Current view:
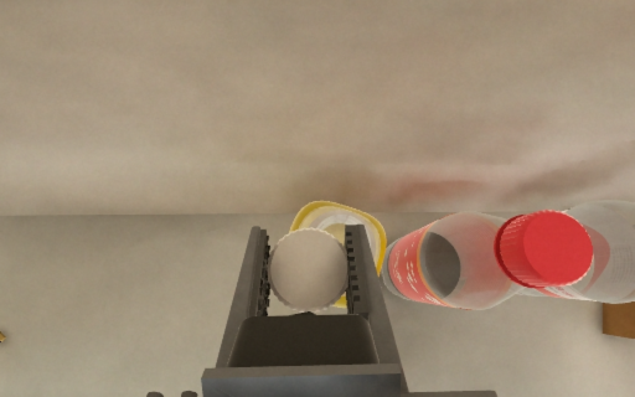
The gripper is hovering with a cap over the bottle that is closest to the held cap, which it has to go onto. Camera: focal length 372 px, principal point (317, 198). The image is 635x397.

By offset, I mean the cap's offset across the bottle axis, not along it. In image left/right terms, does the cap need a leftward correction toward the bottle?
No
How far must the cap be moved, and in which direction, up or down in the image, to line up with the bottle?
12.9 mm up
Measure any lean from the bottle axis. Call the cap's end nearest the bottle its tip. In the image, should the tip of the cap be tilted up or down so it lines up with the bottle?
up
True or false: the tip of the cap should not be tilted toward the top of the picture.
False
